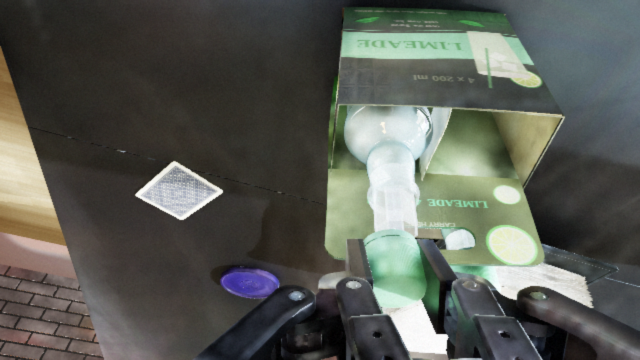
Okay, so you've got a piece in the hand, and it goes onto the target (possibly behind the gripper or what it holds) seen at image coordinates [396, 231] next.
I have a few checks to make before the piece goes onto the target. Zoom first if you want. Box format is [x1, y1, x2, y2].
[330, 190, 450, 310]
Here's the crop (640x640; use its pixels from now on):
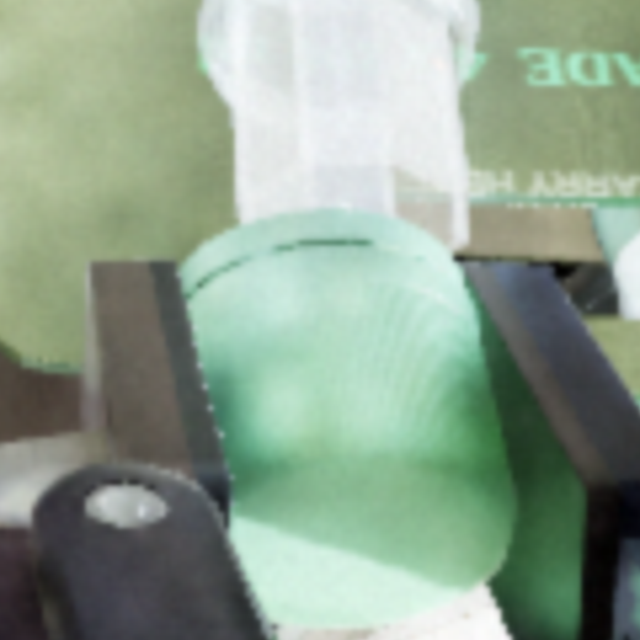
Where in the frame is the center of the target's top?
(352, 222)
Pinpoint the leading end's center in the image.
(312, 305)
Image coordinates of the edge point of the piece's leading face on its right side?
(464, 289)
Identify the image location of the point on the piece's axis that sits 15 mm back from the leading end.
(338, 460)
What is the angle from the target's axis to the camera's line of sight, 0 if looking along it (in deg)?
56
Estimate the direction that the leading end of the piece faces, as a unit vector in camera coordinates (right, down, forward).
[0.01, -0.66, 0.75]
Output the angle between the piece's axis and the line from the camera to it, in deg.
52
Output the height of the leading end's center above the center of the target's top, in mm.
8.1
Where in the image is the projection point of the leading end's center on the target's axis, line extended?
(359, 304)
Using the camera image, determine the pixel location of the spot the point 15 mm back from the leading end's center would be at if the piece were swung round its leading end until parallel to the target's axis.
(323, 472)
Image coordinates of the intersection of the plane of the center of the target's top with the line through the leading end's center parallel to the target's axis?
(306, 223)
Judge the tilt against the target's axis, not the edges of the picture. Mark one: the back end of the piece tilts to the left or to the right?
right
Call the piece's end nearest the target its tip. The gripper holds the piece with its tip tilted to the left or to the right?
The tip is tilted to the left.
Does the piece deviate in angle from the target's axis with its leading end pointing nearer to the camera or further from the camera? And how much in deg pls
6° further
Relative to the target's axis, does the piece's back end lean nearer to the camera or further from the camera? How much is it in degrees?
6° nearer
